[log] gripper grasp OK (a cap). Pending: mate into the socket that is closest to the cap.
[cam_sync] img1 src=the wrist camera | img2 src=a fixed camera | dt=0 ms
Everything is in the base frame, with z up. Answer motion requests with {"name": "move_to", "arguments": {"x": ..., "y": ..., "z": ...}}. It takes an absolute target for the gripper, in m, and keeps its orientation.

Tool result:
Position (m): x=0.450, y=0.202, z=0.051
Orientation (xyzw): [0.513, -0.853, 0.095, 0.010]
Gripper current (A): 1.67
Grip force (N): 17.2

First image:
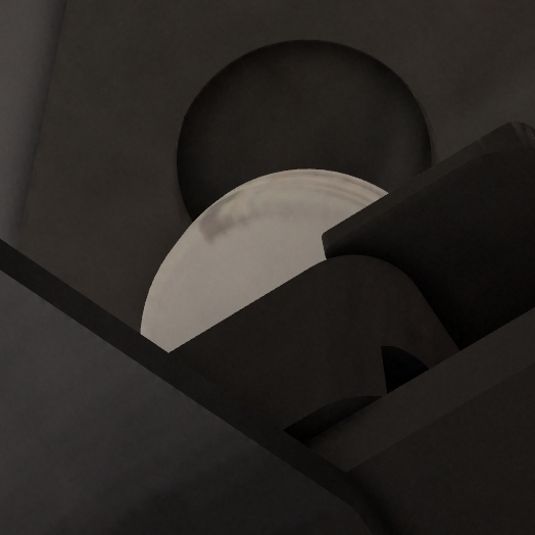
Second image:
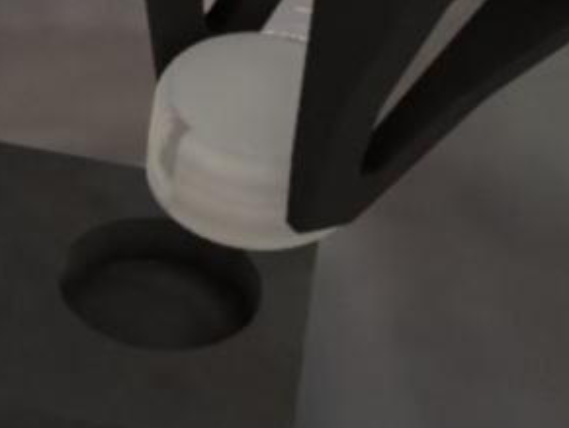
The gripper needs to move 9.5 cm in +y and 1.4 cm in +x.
{"name": "move_to", "arguments": {"x": 0.464, "y": 0.297, "z": 0.051}}

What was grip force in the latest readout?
17.2 N

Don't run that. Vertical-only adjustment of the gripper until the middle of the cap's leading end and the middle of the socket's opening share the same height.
{"name": "move_to", "arguments": {"x": 0.450, "y": 0.202, "z": 0.023}}
